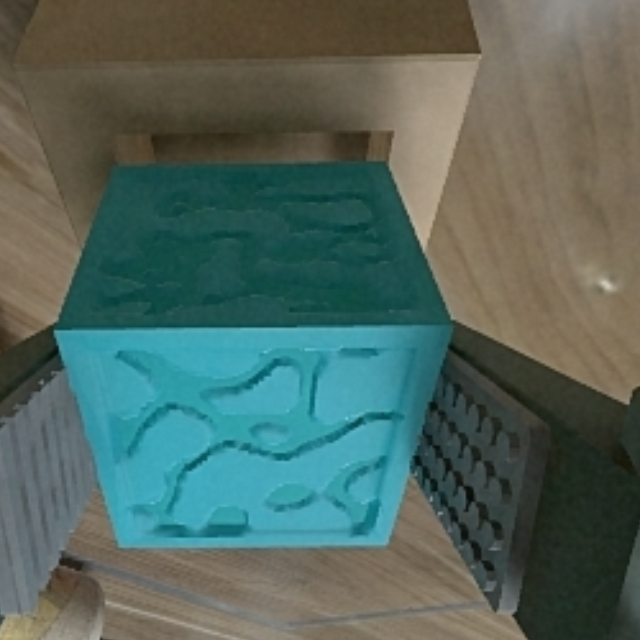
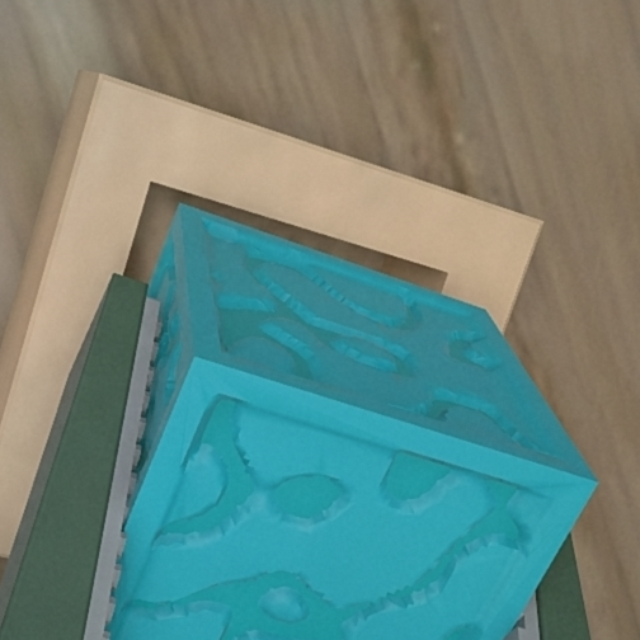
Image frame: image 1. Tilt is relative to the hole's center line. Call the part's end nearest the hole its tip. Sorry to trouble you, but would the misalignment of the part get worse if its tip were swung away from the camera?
Yes

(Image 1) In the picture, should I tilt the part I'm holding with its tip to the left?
No

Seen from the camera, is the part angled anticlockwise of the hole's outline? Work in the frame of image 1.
No

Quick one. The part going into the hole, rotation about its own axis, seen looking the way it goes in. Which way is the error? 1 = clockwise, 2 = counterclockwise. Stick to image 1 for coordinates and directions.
1

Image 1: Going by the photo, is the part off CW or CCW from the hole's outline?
It's off 2° CW.
